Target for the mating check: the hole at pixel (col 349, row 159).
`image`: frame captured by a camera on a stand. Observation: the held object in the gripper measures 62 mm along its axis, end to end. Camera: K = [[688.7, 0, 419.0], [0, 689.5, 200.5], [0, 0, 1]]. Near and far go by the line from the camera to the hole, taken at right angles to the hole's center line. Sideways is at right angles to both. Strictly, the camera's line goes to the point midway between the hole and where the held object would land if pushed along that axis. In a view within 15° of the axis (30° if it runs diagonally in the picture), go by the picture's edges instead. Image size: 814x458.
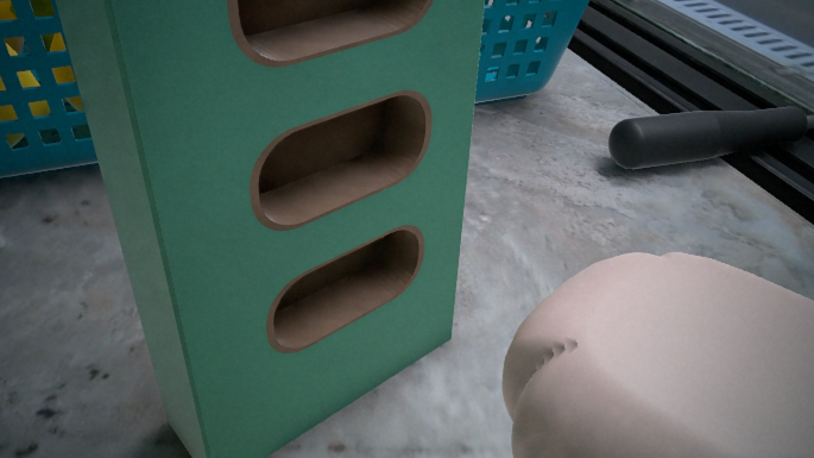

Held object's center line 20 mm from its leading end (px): x=682, y=399

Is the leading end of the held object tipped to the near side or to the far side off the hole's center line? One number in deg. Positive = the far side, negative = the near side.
-1.3

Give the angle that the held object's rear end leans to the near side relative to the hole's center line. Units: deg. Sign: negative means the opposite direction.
-1.3
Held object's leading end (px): x=541, y=318
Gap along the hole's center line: 61.2 mm
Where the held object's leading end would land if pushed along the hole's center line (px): x=292, y=135
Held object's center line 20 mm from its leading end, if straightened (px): x=672, y=414

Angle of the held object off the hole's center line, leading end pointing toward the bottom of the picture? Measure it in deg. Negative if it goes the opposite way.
6.2

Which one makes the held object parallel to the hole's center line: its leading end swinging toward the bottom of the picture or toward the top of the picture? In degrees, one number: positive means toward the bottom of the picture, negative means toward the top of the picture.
-6.2
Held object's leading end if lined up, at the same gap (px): x=587, y=327

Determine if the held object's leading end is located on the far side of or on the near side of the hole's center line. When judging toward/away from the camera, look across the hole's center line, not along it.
Near side

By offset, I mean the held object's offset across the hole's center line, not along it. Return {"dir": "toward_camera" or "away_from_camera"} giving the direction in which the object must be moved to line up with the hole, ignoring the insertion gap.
{"dir": "away_from_camera"}
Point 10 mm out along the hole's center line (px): x=379, y=180
